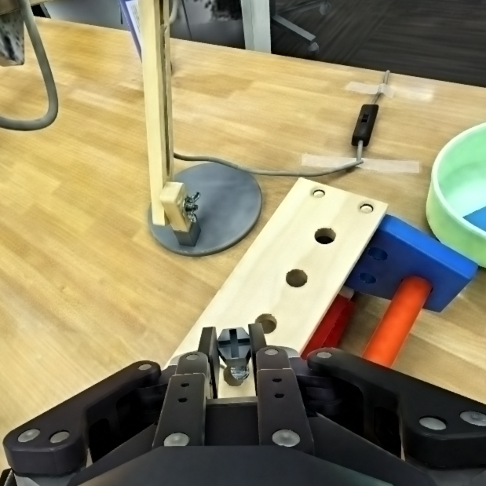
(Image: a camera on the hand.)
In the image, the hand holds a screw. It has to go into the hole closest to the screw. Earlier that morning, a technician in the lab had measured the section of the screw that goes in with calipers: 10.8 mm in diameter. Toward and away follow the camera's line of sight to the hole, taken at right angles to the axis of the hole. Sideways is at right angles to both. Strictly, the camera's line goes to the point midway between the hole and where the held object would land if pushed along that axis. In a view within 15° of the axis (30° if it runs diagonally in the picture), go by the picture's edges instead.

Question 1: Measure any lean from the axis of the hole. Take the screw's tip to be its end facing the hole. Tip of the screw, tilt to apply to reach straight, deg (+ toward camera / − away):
-2.3°
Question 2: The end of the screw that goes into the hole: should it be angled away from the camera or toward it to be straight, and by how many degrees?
Away from the camera, 2.3°
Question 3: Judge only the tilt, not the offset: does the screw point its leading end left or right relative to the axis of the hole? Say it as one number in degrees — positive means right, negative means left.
-3.6
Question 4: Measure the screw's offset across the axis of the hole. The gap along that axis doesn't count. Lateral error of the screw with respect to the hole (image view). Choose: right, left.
Right
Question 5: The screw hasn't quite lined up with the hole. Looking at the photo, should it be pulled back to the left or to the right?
It should be pulled back to the left.
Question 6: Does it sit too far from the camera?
No.
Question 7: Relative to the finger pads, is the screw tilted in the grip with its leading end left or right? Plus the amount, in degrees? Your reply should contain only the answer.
1.5° right
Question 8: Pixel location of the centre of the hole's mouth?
(234, 374)
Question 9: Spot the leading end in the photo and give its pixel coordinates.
(241, 375)
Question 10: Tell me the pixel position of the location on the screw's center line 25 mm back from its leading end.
(238, 361)
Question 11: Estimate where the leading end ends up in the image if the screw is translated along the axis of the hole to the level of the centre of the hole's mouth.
(241, 376)
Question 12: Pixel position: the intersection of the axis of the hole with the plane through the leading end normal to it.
(234, 373)
